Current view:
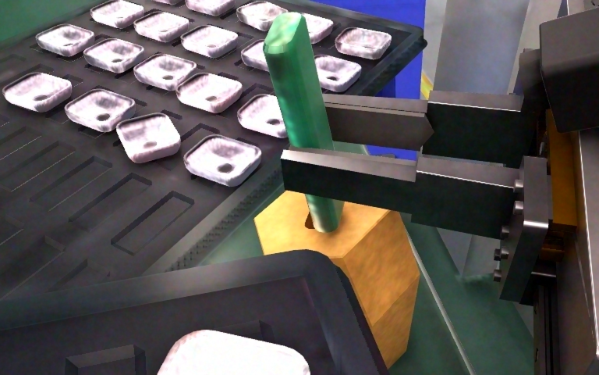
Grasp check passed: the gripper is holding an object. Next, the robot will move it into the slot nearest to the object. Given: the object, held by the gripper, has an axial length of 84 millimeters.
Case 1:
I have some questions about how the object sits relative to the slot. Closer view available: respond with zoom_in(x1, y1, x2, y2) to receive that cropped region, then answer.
zoom_in(170, 0, 430, 260)
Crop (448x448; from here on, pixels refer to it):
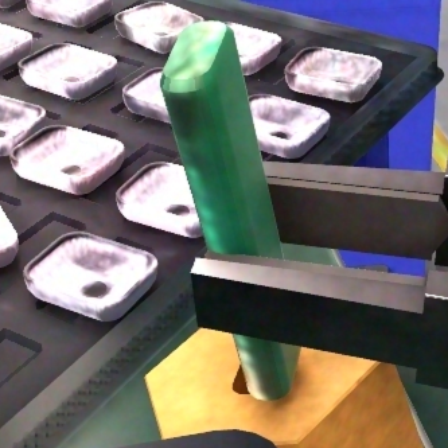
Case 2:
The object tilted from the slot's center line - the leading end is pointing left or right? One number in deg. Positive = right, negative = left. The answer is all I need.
-6
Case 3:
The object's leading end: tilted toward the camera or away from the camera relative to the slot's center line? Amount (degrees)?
13° away
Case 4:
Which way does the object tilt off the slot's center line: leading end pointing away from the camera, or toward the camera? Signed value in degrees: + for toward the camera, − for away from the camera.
-13
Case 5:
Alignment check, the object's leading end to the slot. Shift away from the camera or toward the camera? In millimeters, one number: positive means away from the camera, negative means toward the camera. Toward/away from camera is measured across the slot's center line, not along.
10
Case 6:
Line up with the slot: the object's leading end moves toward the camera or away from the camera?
away
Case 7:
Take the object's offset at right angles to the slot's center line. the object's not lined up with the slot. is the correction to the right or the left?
to the left
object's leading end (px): [276, 368]
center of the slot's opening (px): [260, 363]
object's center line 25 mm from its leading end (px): [256, 291]
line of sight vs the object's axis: 42°
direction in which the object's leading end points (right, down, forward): [0.20, 0.68, 0.70]
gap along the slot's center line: 4 mm
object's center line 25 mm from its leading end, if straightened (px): [239, 281]
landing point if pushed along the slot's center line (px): [282, 382]
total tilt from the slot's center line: 14°
